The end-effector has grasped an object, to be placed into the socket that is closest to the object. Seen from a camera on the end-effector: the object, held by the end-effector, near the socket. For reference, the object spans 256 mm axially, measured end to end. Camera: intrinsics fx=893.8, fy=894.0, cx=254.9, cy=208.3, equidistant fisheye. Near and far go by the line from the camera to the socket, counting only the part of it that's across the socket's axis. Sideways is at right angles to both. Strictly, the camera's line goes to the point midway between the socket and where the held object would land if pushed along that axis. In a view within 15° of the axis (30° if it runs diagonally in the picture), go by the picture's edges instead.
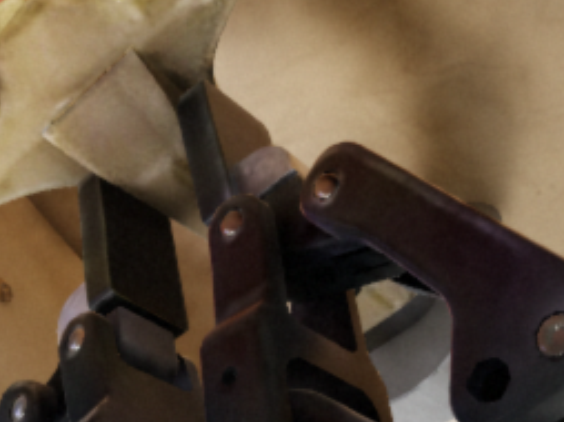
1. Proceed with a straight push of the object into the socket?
Not yet. Move the object 2.0 mm down in the image and 1.6 mm away from the camera. Then push it straight in.

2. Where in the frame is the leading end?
[375, 288]

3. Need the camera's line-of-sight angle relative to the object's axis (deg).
44

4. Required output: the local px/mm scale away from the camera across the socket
2.6

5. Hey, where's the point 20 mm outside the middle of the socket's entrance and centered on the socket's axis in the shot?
[335, 268]

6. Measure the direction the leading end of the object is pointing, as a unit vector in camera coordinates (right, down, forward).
[0.65, 0.48, 0.60]

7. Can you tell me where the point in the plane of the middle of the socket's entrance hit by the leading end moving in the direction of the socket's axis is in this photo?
[385, 295]
